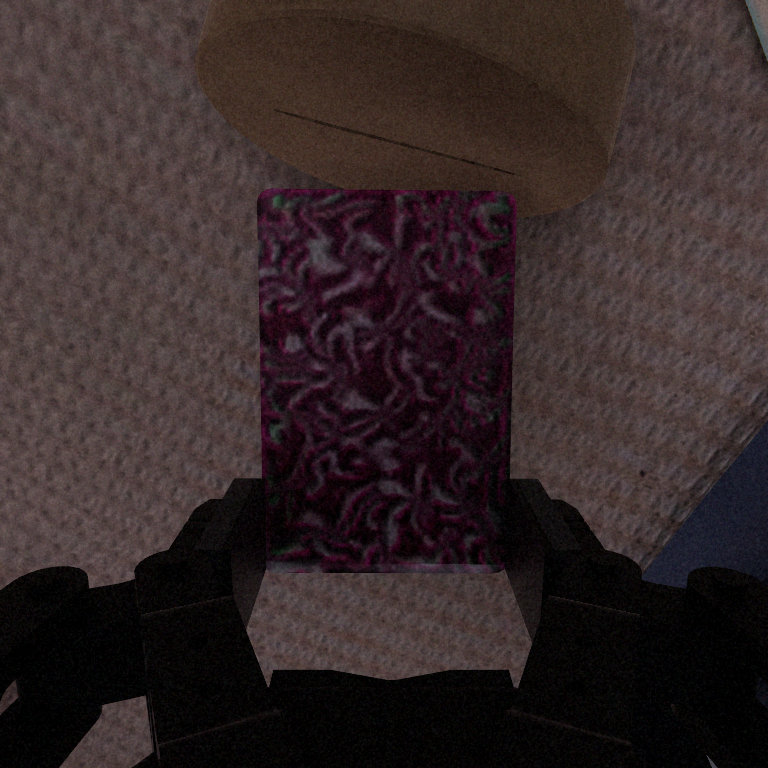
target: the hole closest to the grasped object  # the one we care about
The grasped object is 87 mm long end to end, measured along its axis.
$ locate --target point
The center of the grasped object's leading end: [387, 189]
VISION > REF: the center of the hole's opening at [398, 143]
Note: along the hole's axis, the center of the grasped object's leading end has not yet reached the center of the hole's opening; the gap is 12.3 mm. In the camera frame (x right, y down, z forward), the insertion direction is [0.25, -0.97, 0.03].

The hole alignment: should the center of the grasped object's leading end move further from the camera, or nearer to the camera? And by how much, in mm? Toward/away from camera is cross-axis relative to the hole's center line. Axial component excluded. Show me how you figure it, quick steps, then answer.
Leading end at [387, 189], hole at [398, 143]
Gap along the axis ≈ 12.3 mm
Pushed straight in, it lands at [401, 136]
Its miss has a component of 8.0 px nearer to the camera
Scale that way ≈ 1.78 px/mm
Offset = 8.0 / 1.78 = 4.5 mm
So: further, 4.5 mm
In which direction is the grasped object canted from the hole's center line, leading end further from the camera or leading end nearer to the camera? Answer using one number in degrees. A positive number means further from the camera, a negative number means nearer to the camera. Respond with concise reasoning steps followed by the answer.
If it were straight, the grasped object would be seen about 72° from end-on
It's seen about 80° from end-on
Its rear end leans 80 - 72 = 8° further from the camera, so its leading end points nearer to the camera
So: -8
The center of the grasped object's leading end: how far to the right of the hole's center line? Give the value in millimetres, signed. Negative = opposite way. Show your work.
Leading end at [387, 189], hole at [398, 143]
Gap along the axis ≈ 12.3 mm
Pushed straight in, it lands at [401, 136]
Its miss has a component of 1.1 px to the right
Scale that way ≈ 4.5 px/mm
Offset = 1.1 / 4.5 = 0.2 mm
So: 0.2
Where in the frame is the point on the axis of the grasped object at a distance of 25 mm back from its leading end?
[387, 304]
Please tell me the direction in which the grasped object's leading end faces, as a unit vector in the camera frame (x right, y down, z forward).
[0.01, -0.99, -0.11]
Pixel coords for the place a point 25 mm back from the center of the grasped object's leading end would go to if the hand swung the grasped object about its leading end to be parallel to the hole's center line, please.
[359, 300]
